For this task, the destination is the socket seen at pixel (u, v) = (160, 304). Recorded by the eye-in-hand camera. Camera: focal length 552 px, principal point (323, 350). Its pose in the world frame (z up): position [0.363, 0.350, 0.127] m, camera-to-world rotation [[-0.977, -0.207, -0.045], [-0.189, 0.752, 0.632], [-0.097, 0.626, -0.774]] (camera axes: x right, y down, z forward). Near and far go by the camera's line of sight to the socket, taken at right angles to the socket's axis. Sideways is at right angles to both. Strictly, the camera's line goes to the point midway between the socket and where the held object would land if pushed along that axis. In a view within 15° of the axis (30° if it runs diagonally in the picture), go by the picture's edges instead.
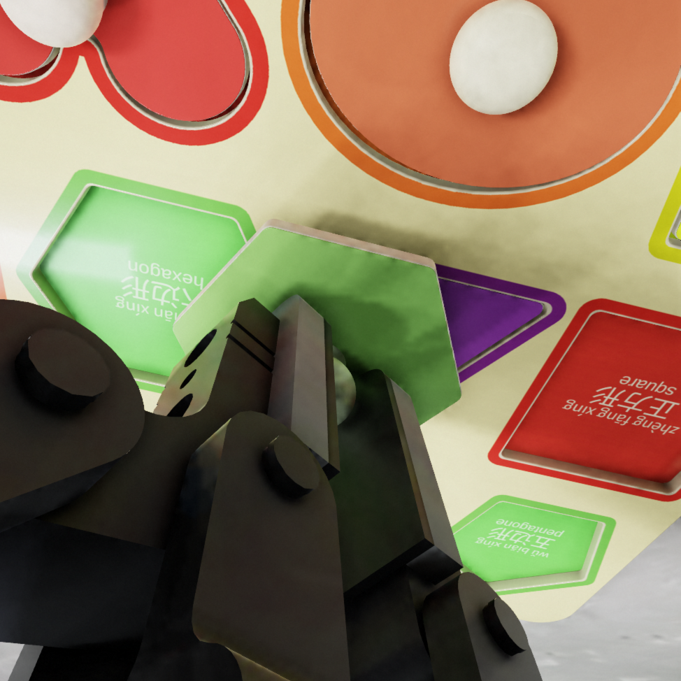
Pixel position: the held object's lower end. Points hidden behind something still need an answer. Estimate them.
(320, 352)
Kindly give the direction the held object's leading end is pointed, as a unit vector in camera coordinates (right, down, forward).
[0.09, -0.57, 0.81]
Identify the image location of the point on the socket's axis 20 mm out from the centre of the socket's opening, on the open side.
(122, 369)
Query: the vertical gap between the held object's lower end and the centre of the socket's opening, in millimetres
14.8
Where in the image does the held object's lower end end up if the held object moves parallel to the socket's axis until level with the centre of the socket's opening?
(328, 304)
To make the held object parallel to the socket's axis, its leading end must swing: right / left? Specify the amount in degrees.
1 deg left
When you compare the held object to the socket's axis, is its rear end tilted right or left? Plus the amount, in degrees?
1 deg left
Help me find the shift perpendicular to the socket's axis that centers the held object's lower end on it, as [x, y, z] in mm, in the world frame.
[32.9, 8.7, 0.0]
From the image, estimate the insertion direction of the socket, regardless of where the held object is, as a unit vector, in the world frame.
[0.00, 0.00, -1.00]
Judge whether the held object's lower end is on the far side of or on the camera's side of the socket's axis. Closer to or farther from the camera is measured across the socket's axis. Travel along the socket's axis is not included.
camera's side
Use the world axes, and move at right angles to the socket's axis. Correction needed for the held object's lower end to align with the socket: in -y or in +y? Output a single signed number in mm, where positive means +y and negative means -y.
8.7
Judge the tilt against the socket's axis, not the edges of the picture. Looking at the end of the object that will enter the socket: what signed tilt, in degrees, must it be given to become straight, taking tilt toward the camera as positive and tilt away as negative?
3°
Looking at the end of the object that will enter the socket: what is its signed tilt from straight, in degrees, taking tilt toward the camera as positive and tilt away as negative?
-3°
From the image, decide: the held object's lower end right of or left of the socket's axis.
right
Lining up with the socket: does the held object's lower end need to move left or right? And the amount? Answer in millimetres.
30.7 mm left
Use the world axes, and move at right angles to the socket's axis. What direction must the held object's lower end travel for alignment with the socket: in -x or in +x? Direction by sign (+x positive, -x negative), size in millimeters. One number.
32.9
